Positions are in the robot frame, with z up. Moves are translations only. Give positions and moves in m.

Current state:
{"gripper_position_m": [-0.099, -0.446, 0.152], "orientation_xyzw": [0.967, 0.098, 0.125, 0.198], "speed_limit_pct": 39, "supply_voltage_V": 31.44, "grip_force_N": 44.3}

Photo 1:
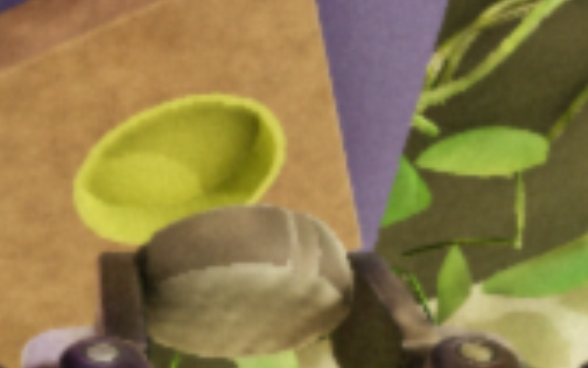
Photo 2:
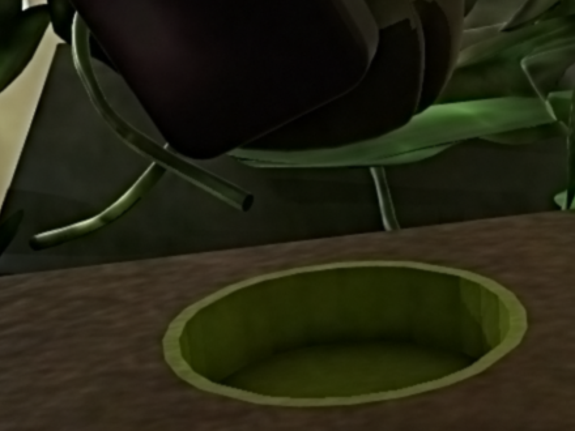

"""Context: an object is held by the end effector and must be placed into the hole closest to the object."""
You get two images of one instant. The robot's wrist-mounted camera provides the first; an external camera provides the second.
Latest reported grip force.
44.3 N
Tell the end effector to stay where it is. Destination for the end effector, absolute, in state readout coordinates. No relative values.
[-0.099, -0.446, 0.152]
